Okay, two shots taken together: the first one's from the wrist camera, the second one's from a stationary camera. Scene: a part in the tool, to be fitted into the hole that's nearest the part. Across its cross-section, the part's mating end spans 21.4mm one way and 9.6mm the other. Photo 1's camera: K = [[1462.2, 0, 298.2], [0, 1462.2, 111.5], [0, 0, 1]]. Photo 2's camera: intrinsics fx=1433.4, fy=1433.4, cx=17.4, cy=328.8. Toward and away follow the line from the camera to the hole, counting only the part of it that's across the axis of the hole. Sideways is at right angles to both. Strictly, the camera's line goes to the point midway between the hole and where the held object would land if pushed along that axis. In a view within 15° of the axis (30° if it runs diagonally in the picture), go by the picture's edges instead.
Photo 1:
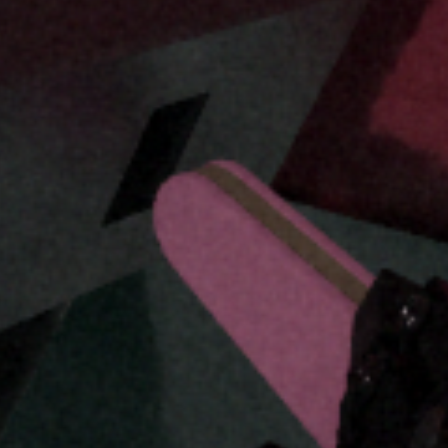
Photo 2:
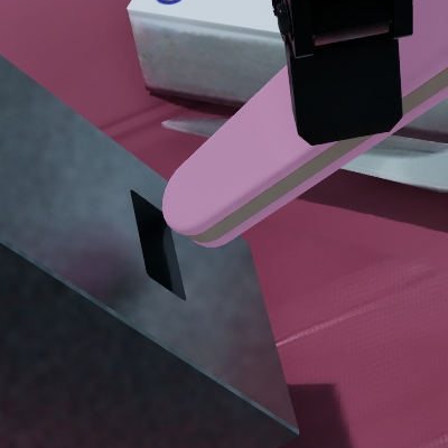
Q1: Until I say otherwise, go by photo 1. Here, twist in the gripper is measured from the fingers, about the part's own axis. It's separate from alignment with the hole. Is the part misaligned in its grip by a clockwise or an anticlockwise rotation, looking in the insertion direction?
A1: Anticlockwise

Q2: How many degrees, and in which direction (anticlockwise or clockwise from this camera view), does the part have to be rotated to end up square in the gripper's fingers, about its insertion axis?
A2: 17°, clockwise

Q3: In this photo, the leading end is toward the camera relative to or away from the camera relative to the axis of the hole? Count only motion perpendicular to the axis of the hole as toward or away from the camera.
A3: toward

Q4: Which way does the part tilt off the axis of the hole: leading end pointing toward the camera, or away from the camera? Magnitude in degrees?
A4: away, 4 degrees

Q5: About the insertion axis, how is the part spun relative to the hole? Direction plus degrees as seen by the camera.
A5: CCW 5°

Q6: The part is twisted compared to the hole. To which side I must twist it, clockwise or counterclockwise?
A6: Clockwise
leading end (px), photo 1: (178, 185)
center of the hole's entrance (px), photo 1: (155, 159)
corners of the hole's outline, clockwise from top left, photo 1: (154, 108), (212, 90), (156, 205), (99, 228)
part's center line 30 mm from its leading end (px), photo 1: (311, 323)
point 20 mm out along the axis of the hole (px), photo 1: (244, 248)
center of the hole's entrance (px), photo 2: (157, 244)
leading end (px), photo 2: (177, 225)
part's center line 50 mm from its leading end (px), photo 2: (376, 67)
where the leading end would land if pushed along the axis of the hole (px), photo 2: (154, 240)
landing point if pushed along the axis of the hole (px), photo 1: (152, 159)

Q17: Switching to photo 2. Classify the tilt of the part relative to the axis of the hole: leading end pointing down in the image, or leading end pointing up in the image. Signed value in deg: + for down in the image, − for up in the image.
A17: 4
